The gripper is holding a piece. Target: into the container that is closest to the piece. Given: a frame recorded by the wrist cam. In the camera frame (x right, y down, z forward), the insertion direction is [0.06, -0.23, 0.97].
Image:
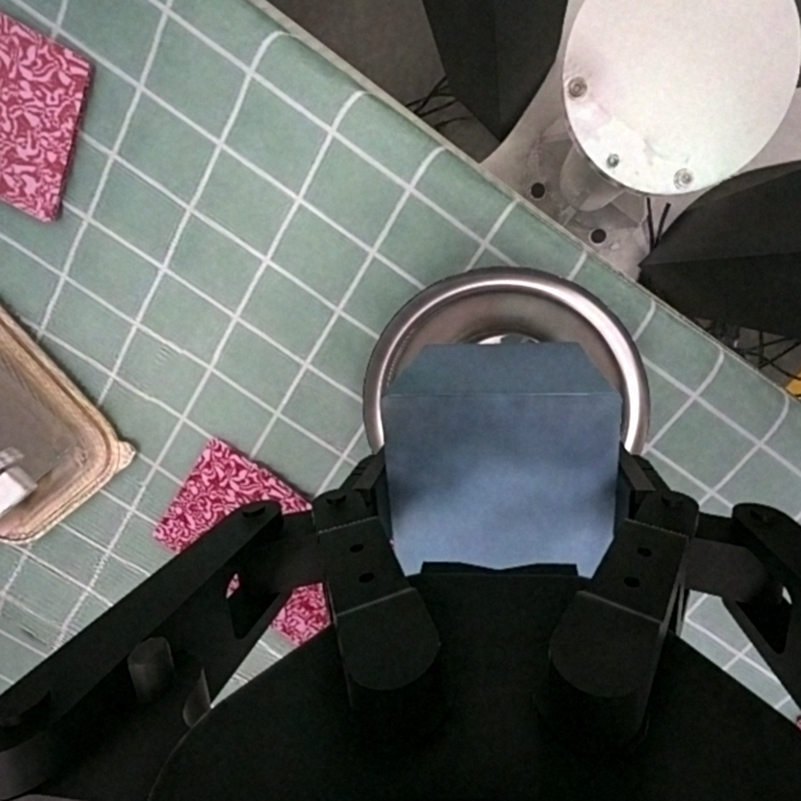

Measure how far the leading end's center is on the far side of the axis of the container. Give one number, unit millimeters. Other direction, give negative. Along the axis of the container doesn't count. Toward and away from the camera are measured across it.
-0.1
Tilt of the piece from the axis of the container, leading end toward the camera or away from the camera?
toward
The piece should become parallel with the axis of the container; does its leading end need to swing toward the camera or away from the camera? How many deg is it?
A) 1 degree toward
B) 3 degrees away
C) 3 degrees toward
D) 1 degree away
B
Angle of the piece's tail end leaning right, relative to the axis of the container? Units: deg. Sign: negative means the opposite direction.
1
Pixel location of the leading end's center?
(502, 418)
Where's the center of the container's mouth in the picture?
(503, 414)
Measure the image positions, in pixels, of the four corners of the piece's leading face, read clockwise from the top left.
(422, 343), (581, 341), (575, 487), (432, 487)
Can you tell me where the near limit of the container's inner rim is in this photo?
(509, 269)
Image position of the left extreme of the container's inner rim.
(365, 408)
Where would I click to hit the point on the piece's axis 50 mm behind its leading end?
(502, 475)
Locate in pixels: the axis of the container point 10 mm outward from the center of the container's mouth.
(503, 422)
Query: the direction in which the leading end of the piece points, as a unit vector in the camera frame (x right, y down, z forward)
[0.04, -0.28, 0.96]
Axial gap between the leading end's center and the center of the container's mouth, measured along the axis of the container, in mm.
5.9 mm
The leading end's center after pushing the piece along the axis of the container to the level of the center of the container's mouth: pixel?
(502, 414)
